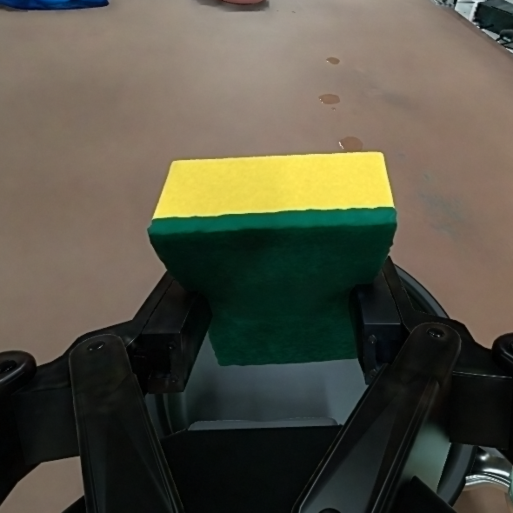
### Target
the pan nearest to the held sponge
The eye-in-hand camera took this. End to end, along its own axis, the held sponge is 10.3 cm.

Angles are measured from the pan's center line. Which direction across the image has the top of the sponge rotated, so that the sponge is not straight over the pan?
Left

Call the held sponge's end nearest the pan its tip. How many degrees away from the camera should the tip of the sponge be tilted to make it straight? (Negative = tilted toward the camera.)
-12°

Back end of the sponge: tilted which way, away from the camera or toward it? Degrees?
Toward the camera, 12°

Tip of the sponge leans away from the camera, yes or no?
Yes

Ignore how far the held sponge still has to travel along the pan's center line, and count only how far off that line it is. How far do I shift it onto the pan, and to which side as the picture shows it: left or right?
17.4 mm to the right

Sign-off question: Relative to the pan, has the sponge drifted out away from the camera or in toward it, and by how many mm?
In toward the camera, 8.1 mm
